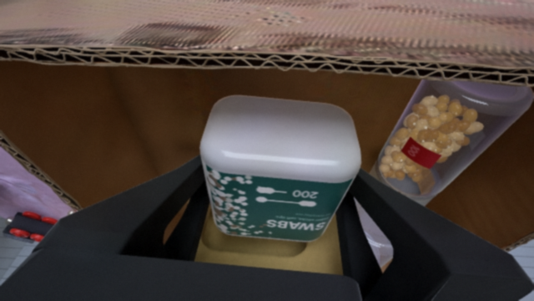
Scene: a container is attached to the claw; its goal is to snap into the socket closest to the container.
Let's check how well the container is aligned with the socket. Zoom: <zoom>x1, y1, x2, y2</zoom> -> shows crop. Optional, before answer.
<zoom>120, 31, 390, 301</zoom>
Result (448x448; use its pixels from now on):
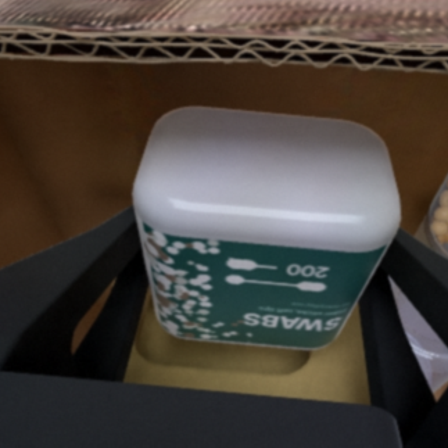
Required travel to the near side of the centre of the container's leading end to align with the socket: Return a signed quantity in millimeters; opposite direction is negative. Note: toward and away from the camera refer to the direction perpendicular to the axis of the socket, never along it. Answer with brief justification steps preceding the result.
Leading end at (250, 287), socket at (225, 311)
Gap along the axis ≈ 11.0 mm
Pushed straight in, it lands at (249, 302)
Its miss has a component of 8.9 px to the far side
Scale that way ≈ 2.54 px/mm
Offset = 8.9 / 2.54 = 3.5 mm
=> 3.5
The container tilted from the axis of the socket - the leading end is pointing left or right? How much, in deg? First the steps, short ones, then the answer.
Leading end at (250, 287)
50 mm back along its center line: (265, 191)
If it were straight, that would be at (253, 193)
The difference has a component of 11.4 px right
At about 3.86 px/mm, that's 11.4 / 3.86 = 3.0 mm
Its rear end leans asin(3.0 / 50) = 3° that way, so its leading end points left
=> 3° left
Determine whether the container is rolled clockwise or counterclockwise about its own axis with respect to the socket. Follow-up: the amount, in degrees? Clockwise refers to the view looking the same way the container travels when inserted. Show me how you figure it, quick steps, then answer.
Across its leading end, its midline runs from (160, 279) to (339, 295)
Matched to the socket, that would run from (160, 278) to (339, 297)
So it's rolled about 1° counterclockwise
=> 1° counterclockwise
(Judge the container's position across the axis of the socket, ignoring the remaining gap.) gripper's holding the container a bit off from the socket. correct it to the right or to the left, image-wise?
to the left
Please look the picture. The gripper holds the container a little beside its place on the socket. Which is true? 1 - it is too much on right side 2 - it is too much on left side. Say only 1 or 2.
1
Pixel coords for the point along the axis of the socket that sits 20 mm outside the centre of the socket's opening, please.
(223, 284)
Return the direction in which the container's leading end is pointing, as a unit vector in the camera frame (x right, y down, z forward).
[-0.07, 0.66, 0.75]
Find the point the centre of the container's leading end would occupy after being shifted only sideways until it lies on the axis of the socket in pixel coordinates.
(224, 297)
